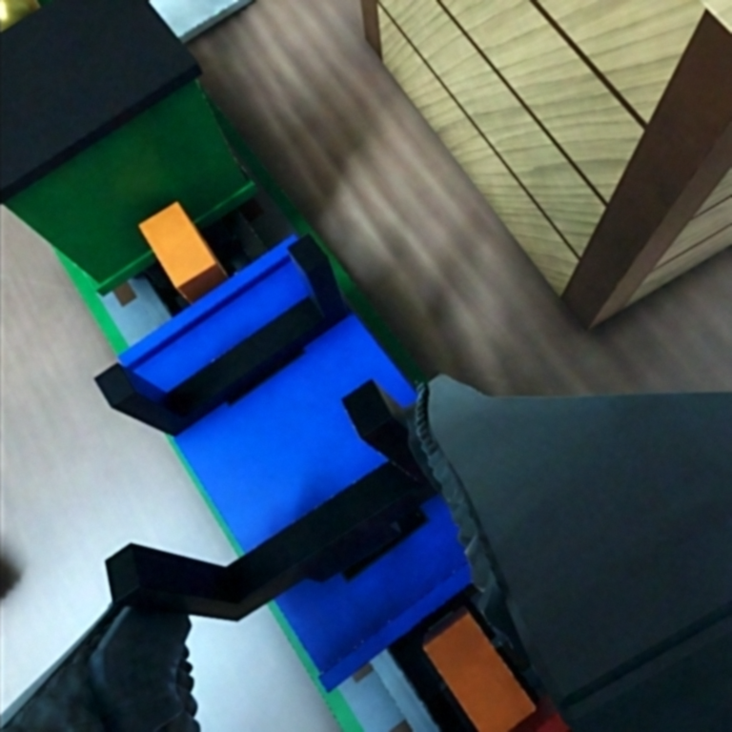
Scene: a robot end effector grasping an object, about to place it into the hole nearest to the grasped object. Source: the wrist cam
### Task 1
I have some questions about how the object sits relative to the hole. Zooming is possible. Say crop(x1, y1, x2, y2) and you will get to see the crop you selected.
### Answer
crop(220, 420, 480, 680)
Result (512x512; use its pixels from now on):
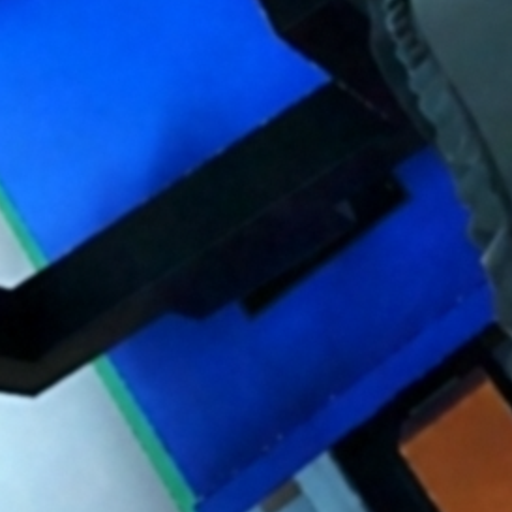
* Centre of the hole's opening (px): (302, 217)
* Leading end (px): (272, 243)
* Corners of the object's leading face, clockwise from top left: (187, 259), (333, 165), (362, 225), (211, 321)
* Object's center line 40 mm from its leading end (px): (58, 152)
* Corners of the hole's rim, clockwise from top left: (205, 238), (351, 128), (400, 196), (252, 308)
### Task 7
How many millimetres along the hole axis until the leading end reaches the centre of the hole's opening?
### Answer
Unclear from nearly end-on: probably 14 to 31 mm. A look from the side would help.
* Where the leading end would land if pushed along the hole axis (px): (287, 246)
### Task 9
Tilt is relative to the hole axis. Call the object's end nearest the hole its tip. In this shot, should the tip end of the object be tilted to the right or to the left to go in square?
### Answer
It should be tilted to the left.
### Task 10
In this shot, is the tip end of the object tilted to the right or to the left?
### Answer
It's tilted to the right.
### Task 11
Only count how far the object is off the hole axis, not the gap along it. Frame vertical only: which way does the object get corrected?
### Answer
Toward the top
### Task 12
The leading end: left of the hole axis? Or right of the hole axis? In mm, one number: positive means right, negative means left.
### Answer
-1.8
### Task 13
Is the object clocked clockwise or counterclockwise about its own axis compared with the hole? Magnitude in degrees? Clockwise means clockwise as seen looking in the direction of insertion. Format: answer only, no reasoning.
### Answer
Clockwise, 7°
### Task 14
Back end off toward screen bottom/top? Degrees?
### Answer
Toward screen top, 9°
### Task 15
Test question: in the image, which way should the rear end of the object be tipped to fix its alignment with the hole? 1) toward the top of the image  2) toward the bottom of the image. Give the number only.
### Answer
2
